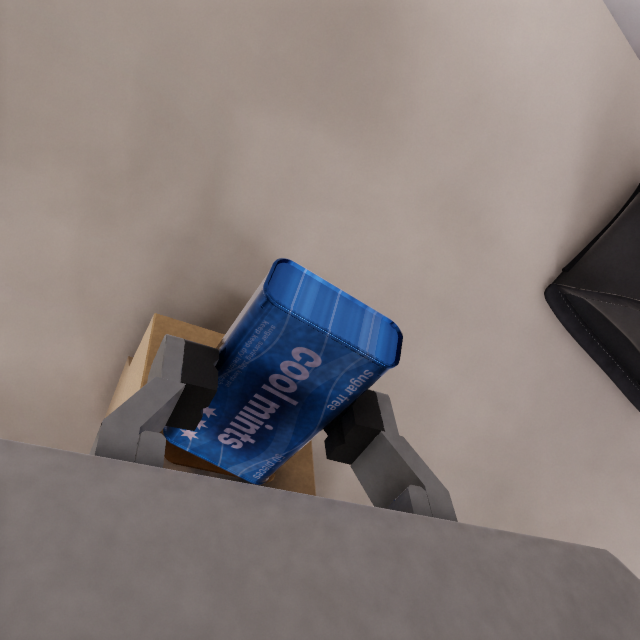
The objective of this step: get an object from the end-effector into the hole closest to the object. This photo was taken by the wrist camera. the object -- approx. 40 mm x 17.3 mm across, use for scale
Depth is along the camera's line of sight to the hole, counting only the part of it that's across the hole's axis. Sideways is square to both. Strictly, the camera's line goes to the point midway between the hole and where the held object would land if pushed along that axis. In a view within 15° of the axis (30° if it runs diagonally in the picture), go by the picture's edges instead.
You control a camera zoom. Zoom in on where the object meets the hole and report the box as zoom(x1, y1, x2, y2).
zoom(80, 190, 450, 560)
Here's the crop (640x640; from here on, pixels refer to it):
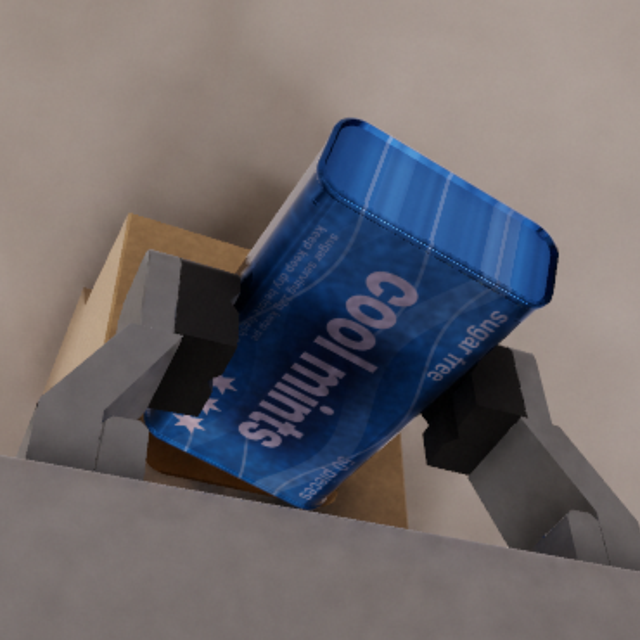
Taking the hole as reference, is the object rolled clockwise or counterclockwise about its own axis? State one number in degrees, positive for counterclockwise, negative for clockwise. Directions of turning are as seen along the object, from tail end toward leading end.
-15
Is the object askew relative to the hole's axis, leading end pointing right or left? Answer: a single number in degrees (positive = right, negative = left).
-3
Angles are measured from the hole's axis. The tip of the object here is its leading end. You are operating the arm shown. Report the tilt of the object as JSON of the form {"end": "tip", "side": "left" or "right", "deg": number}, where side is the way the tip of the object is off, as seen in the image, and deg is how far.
{"end": "tip", "side": "left", "deg": 3}
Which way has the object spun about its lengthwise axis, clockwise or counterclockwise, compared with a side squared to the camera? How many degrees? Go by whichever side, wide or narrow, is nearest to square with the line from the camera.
Counterclockwise, 17°
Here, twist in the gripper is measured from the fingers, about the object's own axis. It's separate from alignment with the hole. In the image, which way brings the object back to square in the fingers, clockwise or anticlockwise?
anticlockwise
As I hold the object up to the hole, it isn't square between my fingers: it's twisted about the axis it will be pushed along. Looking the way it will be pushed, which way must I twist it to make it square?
Counterclockwise
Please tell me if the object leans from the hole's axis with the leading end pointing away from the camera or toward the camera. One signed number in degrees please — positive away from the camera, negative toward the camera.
6
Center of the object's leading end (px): [243, 438]
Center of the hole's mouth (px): [245, 450]
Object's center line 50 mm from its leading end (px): [358, 308]
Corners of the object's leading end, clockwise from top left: [169, 359], [340, 447], [318, 519], [134, 428]
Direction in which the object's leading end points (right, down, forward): [-0.50, 0.57, 0.65]
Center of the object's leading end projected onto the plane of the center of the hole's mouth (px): [238, 444]
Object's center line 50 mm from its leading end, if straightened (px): [355, 281]
